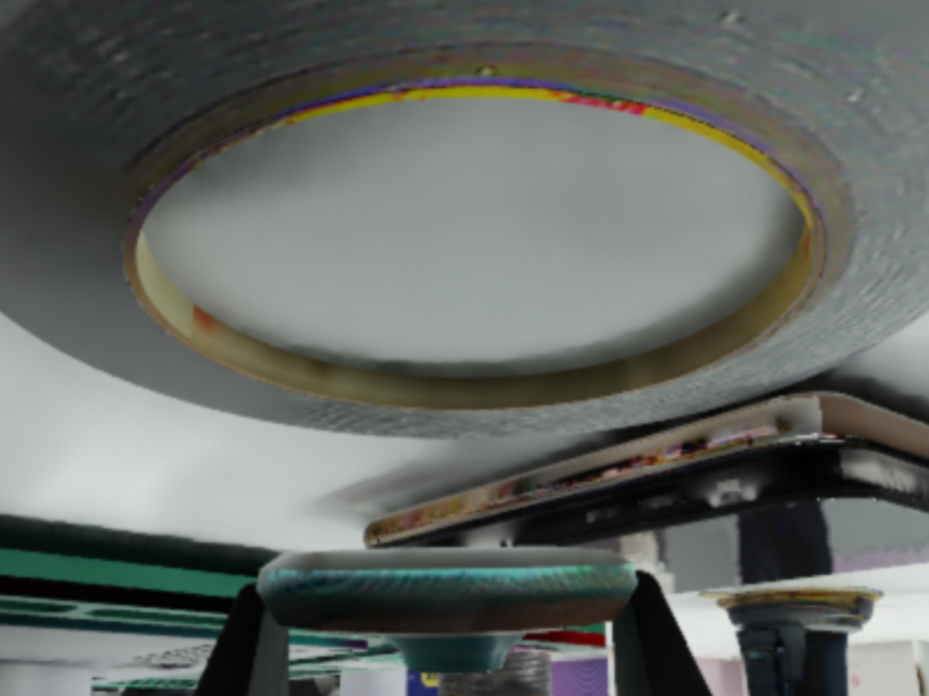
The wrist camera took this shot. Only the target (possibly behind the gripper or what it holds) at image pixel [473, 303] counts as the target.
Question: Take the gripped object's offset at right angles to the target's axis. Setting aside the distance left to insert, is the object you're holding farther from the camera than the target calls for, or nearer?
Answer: Farther
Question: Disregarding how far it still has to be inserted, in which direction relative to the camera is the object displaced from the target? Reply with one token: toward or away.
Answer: away
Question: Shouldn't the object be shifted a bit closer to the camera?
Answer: Yes
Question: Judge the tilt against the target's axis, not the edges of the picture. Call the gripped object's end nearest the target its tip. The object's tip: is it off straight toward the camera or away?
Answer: Toward, by 11°.
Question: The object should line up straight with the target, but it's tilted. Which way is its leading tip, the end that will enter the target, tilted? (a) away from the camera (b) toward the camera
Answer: b
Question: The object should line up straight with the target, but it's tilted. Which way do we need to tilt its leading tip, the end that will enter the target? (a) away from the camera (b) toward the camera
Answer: a
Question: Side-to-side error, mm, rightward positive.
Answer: -3.3 mm
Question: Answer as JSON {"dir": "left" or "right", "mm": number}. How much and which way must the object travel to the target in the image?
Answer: {"dir": "right", "mm": 3.3}
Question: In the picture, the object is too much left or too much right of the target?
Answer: Too much left
